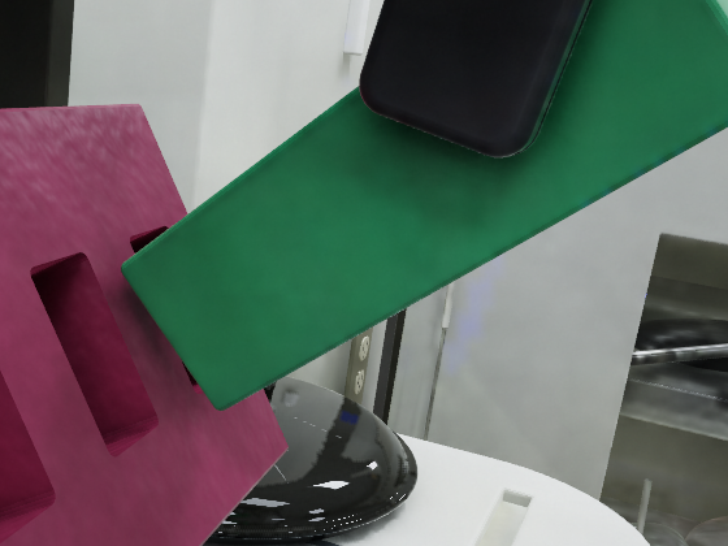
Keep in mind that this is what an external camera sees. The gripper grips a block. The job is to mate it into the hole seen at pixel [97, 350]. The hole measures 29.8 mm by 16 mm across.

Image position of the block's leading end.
(188, 326)
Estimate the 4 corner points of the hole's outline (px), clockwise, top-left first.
(27, 268), (84, 250), (160, 423), (112, 460)
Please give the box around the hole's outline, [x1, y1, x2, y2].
[27, 250, 160, 460]
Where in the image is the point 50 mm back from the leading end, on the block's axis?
(431, 167)
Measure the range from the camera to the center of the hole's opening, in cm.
14.7 cm
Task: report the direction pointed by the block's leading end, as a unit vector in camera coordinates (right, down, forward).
[-0.70, 0.45, 0.56]
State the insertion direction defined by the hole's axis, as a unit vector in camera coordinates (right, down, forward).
[-0.86, 0.34, 0.39]
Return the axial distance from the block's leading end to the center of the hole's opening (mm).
6 mm
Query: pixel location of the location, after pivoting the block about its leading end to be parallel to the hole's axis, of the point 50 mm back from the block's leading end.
(474, 211)
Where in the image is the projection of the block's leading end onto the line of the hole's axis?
(131, 336)
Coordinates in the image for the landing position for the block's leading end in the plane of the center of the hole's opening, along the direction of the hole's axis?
(157, 338)
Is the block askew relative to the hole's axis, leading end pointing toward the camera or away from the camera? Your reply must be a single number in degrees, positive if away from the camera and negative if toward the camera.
11
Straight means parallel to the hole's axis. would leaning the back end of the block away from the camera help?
yes
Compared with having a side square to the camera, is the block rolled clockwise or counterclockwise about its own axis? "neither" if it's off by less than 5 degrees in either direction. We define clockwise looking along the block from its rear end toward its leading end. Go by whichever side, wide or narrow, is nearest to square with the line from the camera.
neither
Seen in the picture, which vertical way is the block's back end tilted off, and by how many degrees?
Up, 9°
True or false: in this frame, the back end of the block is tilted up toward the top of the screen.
True
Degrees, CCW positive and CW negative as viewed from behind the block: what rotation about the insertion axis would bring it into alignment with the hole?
-5°
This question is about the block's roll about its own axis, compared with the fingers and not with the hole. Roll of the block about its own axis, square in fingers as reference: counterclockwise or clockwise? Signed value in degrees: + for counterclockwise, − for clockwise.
6
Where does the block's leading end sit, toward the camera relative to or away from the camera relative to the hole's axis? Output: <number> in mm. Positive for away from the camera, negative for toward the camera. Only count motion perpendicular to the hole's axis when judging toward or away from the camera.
18
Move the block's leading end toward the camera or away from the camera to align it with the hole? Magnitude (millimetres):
Toward, 18 mm
